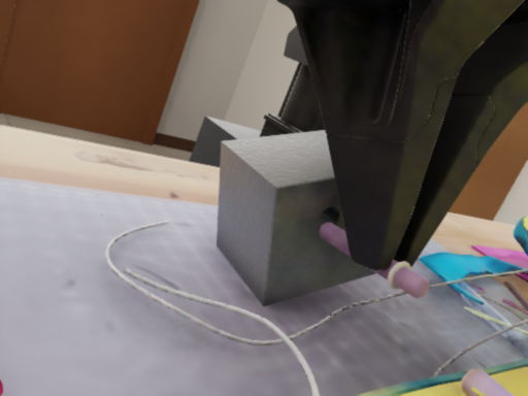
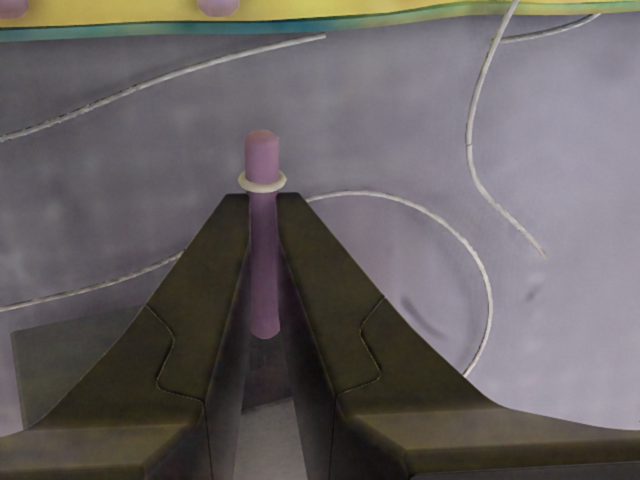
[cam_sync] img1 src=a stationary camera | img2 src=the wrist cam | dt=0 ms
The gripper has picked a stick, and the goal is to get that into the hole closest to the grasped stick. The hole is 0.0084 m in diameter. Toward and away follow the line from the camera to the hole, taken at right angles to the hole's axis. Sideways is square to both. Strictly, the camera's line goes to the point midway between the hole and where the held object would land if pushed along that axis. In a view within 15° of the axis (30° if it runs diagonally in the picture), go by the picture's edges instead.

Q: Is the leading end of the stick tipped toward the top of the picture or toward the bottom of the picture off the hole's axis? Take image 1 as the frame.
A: down
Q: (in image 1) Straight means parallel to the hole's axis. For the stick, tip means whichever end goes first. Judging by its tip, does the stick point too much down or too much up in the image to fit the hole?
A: down
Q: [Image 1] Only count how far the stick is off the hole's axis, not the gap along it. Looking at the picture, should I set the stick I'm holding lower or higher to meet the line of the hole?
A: higher
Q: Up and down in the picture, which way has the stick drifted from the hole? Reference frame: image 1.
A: Down
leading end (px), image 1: [324, 229]
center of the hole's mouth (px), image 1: [329, 218]
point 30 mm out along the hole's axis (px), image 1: [392, 269]
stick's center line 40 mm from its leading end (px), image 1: [423, 290]
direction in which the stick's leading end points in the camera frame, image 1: [-0.51, -0.32, 0.80]
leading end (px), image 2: [265, 332]
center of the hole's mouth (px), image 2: [243, 359]
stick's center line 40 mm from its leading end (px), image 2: [261, 134]
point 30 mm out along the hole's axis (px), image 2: [236, 211]
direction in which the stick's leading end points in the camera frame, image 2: [-0.02, 0.86, 0.51]
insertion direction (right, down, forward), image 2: [0.00, 0.91, 0.41]
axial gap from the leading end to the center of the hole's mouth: 4 mm
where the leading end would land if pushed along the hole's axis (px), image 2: [265, 351]
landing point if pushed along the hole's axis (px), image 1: [316, 222]
